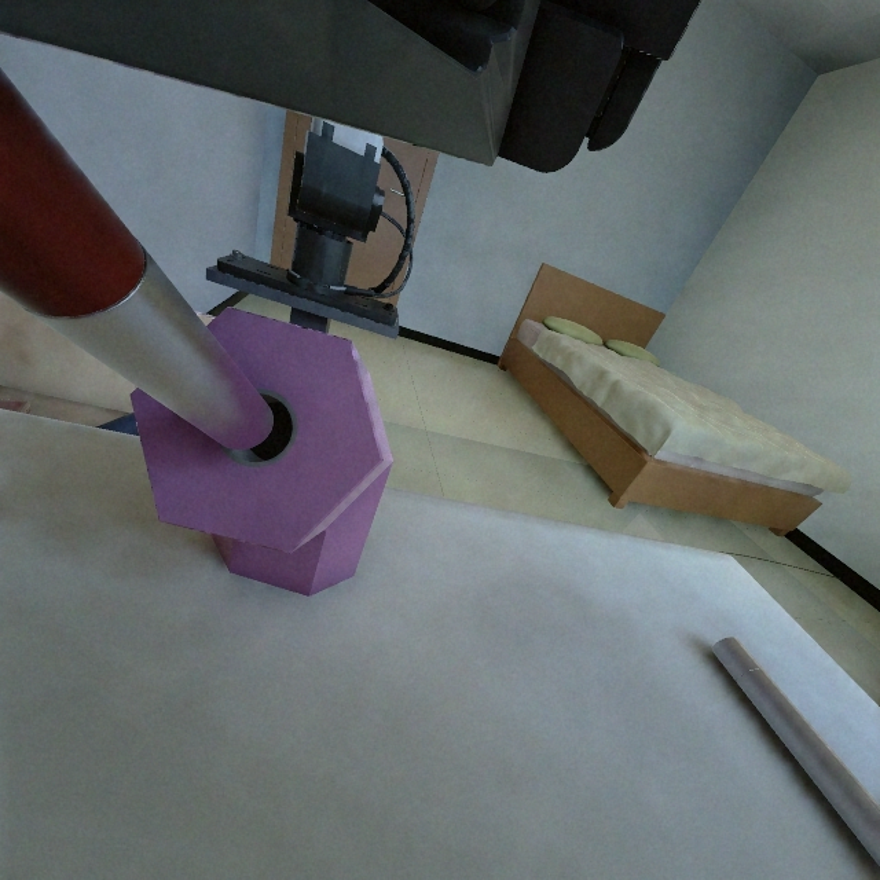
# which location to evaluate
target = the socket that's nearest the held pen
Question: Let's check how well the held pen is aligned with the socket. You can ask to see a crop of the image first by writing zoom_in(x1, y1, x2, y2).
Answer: zoom_in(60, 220, 340, 500)
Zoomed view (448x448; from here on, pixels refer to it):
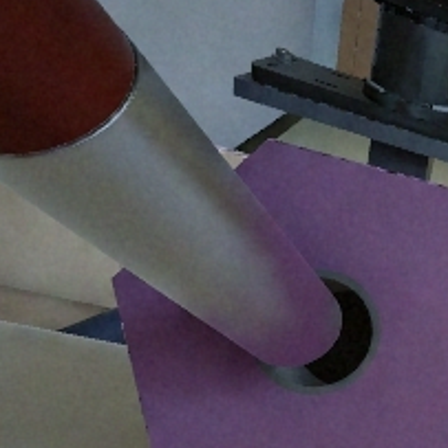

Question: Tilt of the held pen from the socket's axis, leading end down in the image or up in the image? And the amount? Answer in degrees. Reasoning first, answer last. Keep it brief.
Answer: Leading end at [295, 324]
30 mm back along its center line: [147, 187]
If it were straight, that would be at [100, 279]
The difference has a component of 102.1 px up in the image
At about 13.16 px/mm, that's 102.1 / 13.16 = 7.8 mm
Its rear end leans asin(7.8 / 30) = 15° that way, so its leading end points down in the image
So: 15 deg down

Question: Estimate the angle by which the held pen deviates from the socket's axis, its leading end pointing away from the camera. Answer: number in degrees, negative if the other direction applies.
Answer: 1

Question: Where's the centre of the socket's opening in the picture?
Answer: [315, 331]

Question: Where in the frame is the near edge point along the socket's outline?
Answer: [370, 344]

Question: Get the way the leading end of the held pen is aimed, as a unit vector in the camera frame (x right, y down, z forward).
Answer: [-0.13, 0.31, 0.94]

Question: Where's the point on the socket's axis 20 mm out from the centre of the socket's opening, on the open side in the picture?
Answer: [227, 311]

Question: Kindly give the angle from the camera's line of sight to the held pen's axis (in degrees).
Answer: 29

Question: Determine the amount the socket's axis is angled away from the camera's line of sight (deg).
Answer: 24

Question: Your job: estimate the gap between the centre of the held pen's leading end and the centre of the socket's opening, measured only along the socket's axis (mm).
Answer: 5.1

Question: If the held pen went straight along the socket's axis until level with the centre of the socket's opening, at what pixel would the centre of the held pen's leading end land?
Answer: [313, 329]

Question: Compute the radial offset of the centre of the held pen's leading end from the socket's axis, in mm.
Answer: 0.5
